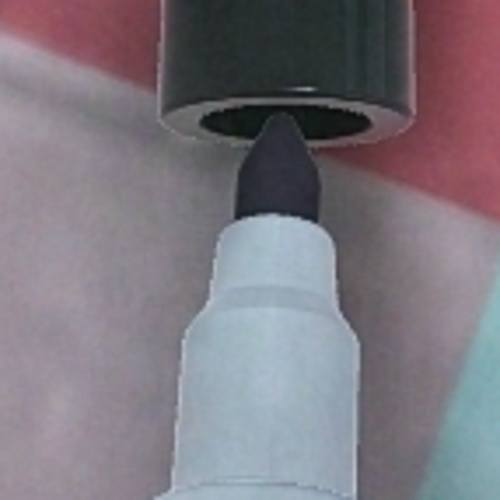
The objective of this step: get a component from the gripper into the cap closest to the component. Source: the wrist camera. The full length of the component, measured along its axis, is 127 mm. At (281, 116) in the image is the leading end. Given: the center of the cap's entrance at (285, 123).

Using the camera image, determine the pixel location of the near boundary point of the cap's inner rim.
(286, 104)

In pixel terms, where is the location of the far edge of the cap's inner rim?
(285, 140)

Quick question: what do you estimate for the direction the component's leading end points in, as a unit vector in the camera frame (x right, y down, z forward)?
[0.05, -0.95, 0.30]

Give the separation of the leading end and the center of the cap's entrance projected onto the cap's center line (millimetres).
1.1 mm

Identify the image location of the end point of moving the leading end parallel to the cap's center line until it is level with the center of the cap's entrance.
(282, 98)

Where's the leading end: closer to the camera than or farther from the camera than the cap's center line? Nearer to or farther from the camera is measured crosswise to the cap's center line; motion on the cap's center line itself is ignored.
closer

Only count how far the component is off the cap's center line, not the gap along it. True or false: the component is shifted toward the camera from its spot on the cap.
True

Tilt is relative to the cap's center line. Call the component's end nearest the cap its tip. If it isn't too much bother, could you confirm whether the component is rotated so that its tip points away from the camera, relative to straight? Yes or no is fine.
Yes

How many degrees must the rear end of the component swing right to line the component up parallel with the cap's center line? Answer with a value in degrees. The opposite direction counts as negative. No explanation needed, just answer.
+2

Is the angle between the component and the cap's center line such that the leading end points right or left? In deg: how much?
right, 2°
